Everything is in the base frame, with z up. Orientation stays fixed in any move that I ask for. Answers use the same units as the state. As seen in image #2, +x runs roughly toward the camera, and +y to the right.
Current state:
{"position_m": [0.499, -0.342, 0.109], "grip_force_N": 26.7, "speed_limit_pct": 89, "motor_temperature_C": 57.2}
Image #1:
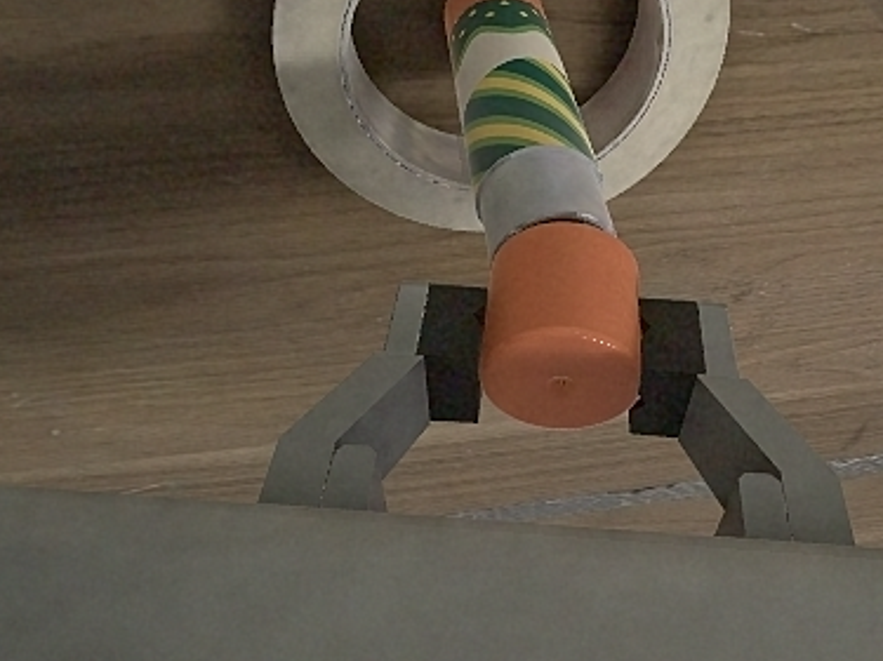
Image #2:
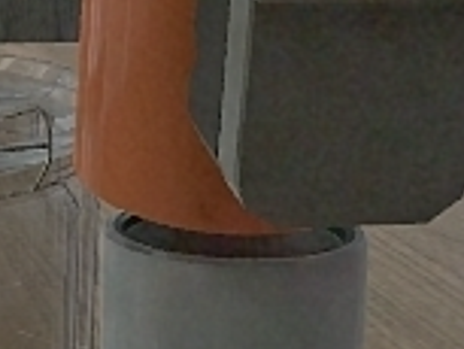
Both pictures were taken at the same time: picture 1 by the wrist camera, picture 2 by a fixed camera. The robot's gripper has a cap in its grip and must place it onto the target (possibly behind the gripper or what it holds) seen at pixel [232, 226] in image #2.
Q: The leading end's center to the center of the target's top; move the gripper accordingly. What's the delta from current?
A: [0.000, 0.002, -0.005]
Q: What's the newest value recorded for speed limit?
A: 89%
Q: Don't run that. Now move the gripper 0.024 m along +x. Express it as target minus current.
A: [0.024, 0.000, 0.000]
